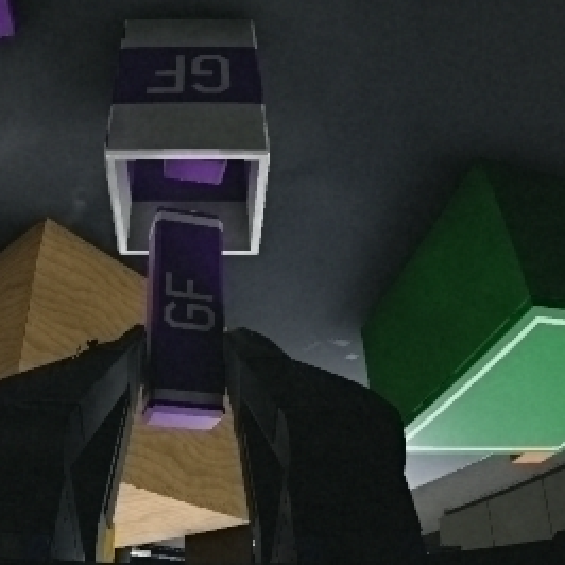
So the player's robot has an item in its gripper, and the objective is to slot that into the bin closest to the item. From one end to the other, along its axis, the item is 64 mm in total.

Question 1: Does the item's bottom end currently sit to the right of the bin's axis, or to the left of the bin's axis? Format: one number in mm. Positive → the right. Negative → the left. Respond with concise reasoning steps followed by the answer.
Leading end at (185, 219), bin at (187, 208)
Gap along the axis ≈ 11.7 mm
Pushed straight in, it lands at (186, 192)
Its miss has a component of 1.9 px to the left
Scale that way ≈ 3.11 px/mm
Offset = 1.9 / 3.11 = 0.6 mm
So: -0.6
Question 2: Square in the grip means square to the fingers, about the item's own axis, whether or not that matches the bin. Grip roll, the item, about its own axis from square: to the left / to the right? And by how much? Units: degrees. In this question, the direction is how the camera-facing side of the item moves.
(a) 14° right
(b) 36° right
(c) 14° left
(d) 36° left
a
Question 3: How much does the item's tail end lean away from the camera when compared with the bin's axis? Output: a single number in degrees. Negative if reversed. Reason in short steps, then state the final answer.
If it were straight, the item would be seen about 48° from end-on
It's seen about 53° from end-on
Its tail end leans 53 - 48 = 5° further from the camera, so its leading end points nearer to the camera
So: 5
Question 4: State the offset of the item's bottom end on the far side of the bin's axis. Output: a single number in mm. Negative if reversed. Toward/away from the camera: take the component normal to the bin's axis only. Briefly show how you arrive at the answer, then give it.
Leading end at (185, 219), bin at (187, 208)
Gap along the axis ≈ 11.7 mm
Pushed straight in, it lands at (186, 192)
Its miss has a component of 16.0 px nearer to the camera
Scale that way ≈ 2.12 px/mm
Offset = 16.0 / 2.12 = 7.5 mm
So: -7.5
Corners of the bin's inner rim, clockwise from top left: (113, 159), (260, 159), (250, 251), (126, 250)
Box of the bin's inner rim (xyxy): [113, 159, 260, 251]
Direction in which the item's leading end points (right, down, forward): [0.02, -0.87, 0.50]
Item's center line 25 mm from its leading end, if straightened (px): (184, 286)
